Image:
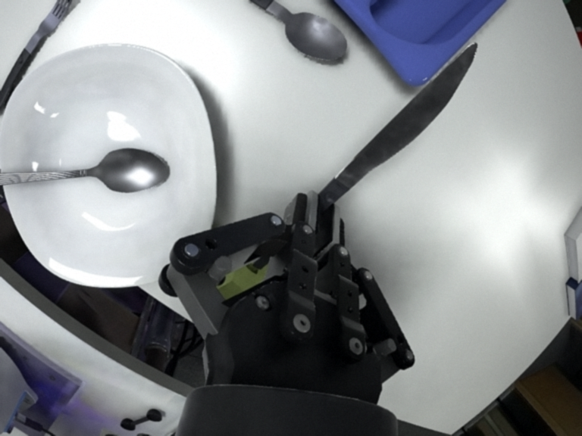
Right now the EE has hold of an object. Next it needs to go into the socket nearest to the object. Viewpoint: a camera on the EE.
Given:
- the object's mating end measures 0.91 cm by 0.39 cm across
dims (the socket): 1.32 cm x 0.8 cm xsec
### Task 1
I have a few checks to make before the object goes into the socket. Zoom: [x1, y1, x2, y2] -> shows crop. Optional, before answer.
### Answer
[220, 220, 320, 320]
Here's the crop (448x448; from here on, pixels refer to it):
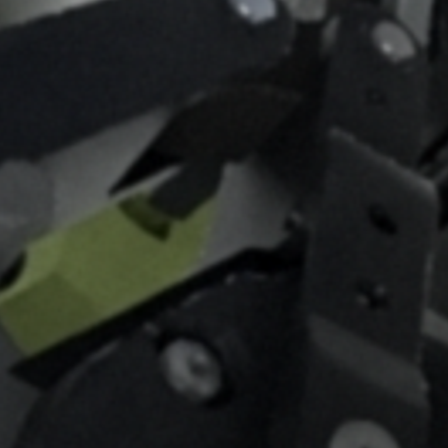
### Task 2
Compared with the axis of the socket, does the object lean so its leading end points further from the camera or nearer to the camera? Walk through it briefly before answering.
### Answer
If it were straight, the object would be seen about 50° from end-on
It's seen about 39° from end-on
Its tail end leans 50 - 39 = 11° nearer to the camera, so its leading end points further from the camera
=> Further
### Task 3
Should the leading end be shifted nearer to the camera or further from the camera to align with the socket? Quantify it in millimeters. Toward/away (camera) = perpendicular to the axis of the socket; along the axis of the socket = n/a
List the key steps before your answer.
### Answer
Leading end at (163,209), socket at (144,212)
Gap along the axis ≈ 4.0 mm
Pushed straight in, it lands at (149,217)
Its miss has a component of 2.3 px further from the camera
Scale that way ≈ 3.48 px/mm
Offset = 2.3 / 3.48 = 0.7 mm
=> 0.7 mm nearer
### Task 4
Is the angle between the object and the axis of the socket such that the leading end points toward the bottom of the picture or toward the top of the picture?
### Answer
Down
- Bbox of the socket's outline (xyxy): [115, 180, 172, 241]
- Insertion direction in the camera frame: [-0.72, 0.49, 0.50]
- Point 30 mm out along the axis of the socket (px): (254,145)
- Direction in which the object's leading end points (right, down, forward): [-0.54, 0.55, 0.64]
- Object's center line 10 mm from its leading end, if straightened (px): (199,187)
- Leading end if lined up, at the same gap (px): (157,204)
